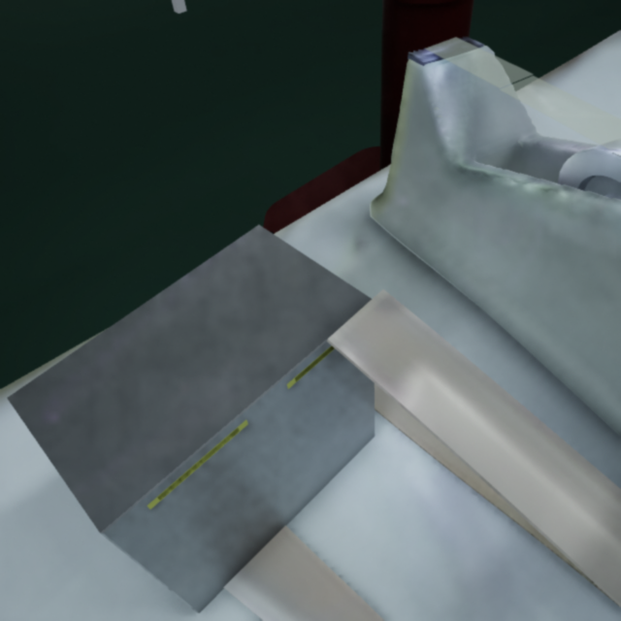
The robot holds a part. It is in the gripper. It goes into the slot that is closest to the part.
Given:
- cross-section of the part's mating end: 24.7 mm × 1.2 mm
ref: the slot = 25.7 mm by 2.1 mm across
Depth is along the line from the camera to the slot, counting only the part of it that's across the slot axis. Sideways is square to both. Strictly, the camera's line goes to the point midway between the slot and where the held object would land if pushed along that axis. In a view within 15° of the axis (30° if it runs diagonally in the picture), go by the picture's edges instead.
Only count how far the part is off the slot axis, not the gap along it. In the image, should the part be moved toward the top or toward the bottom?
Bottom
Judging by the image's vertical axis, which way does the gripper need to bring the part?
Down
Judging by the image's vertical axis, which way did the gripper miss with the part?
Up
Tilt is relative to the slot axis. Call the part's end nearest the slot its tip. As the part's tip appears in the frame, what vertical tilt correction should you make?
Tip tilted down
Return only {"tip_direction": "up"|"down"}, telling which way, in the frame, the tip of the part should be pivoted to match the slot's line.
{"tip_direction": "down"}
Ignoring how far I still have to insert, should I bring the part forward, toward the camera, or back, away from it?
I should bring it back.
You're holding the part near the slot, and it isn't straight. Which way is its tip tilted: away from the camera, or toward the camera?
toward
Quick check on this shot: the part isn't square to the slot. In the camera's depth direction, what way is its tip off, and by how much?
Toward the camera, 11°
